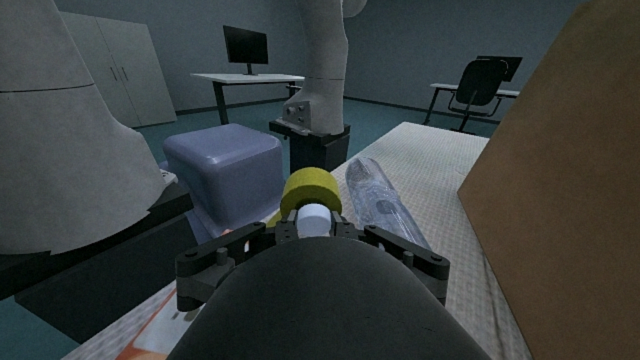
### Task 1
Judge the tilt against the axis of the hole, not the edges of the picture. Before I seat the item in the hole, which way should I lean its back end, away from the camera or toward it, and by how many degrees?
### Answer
Toward the camera, by 7 degrees.
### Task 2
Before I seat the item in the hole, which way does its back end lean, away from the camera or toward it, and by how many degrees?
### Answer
Away from the camera, by 7 degrees.
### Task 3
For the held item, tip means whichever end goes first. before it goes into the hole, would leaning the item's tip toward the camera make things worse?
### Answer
yes
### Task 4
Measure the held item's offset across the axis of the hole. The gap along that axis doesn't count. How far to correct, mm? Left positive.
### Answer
3.0 mm
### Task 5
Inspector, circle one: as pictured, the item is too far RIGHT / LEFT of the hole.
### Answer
Right
